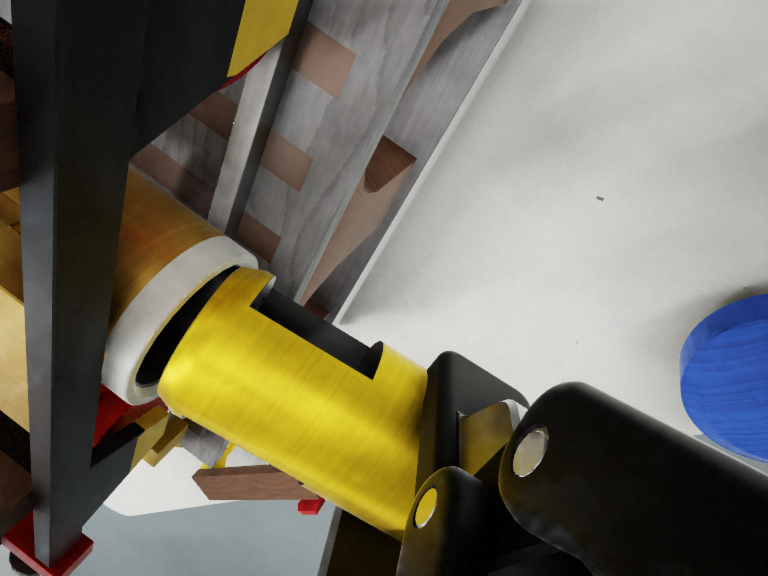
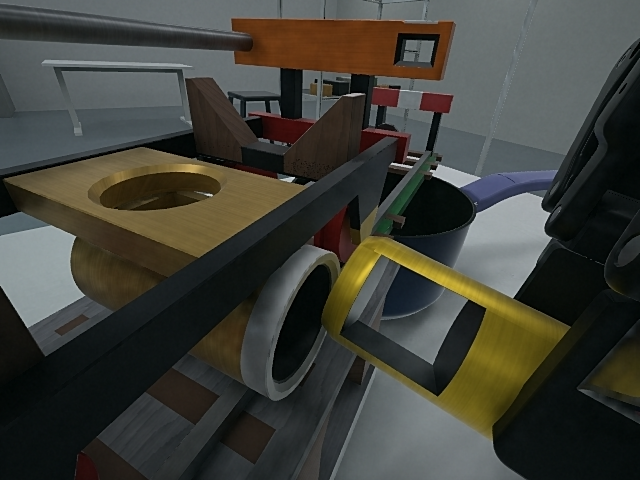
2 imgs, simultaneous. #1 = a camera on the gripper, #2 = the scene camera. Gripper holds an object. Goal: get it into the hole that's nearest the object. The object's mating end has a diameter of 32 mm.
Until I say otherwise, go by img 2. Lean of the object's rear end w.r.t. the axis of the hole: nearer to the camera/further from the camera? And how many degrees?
4° further
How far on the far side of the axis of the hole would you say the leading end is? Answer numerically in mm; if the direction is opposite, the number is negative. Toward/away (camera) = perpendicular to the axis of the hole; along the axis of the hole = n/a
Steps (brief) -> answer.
Img 2: leading end at (347, 280), hole at (309, 322)
Img 1: leading end at (202, 328), hole at (197, 329)
Let g be the gap along the axis, d the offset away from img 2's camera, and s the offset downward in img 2
s ≈ -14.8 mm
In img 2 it looks 5.5 mm out along the axis: 0.96 g + 0.3 d + 0.03 s = 5.5
In img 1 it looks -0.7 mm across the axis (down is positive): -0.98 d - 0.18 s = -0.7
Solving: g = 5.1 mm, d = 3.4 mm
Final answer: 3.4
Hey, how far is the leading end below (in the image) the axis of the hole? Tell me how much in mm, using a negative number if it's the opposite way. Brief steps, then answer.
Leading end at (347, 280), hole at (309, 322)
Gap along the axis ≈ 5.1 mm
Pushed straight in, it lands at (331, 274)
Its miss has a component of 53.2 px toward the top of the picture
Scale that way ≈ 3.6 px/mm
Offset = 53.2 / 3.6 = 14.8 mm
Final answer: -14.8
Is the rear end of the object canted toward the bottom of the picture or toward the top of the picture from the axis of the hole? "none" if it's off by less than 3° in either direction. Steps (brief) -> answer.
Leading end at (347, 280)
30 mm back along its center line: (449, 337)
If it were straight, that would be at (458, 320)
The difference has a component of 18.9 px toward the bottom of the picture
At about 3.98 px/mm, that's 18.9 / 3.98 = 4.7 mm
Its rear end leans asin(4.7 / 30) = 9° that way, so its leading end points toward the top of the picture
Final answer: down
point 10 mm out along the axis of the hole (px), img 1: (233, 355)
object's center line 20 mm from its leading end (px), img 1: (291, 380)
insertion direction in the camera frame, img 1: [-0.82, -0.58, 0.05]
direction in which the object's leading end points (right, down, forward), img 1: [-0.84, -0.53, -0.12]
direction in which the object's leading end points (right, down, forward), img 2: [-0.84, -0.45, 0.31]
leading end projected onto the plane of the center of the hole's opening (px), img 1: (181, 313)
